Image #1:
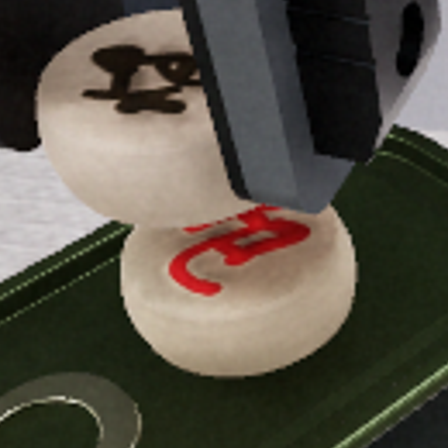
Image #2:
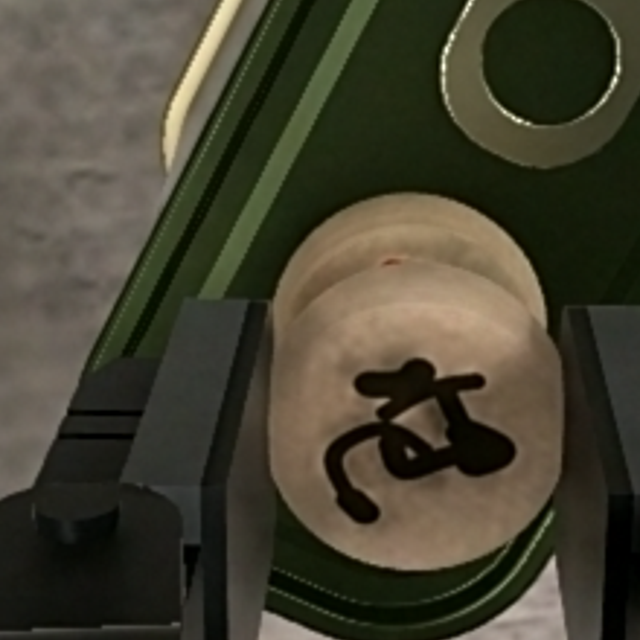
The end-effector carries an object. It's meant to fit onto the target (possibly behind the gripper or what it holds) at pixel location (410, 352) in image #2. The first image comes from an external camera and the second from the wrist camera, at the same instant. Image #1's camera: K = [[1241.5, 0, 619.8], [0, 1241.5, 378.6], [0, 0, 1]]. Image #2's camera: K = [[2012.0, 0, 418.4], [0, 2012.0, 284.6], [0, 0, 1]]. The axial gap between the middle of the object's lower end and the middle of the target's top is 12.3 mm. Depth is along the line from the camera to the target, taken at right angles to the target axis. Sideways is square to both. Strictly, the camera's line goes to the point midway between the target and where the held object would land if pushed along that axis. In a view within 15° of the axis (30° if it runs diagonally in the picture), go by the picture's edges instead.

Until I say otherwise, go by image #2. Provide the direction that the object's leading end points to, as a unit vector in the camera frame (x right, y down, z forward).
[0.00, -0.39, 0.92]
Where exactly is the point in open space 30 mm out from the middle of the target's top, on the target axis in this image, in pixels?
(418, 514)
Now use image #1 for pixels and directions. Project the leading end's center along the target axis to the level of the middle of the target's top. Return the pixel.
(219, 250)
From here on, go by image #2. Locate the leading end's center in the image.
(416, 388)
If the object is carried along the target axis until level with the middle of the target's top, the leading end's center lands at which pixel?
(412, 330)
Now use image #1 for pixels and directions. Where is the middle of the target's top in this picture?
(230, 238)
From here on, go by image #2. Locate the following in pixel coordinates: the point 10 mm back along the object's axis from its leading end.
(416, 445)
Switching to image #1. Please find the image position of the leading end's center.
(190, 157)
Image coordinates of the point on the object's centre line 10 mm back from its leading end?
(166, 70)
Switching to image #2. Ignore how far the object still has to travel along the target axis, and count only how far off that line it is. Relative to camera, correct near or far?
Far
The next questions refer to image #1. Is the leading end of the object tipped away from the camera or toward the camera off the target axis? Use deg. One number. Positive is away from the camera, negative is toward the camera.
0
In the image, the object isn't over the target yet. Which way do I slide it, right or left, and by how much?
Right, 1.5 mm
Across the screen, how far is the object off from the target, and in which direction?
1.5 mm to the left
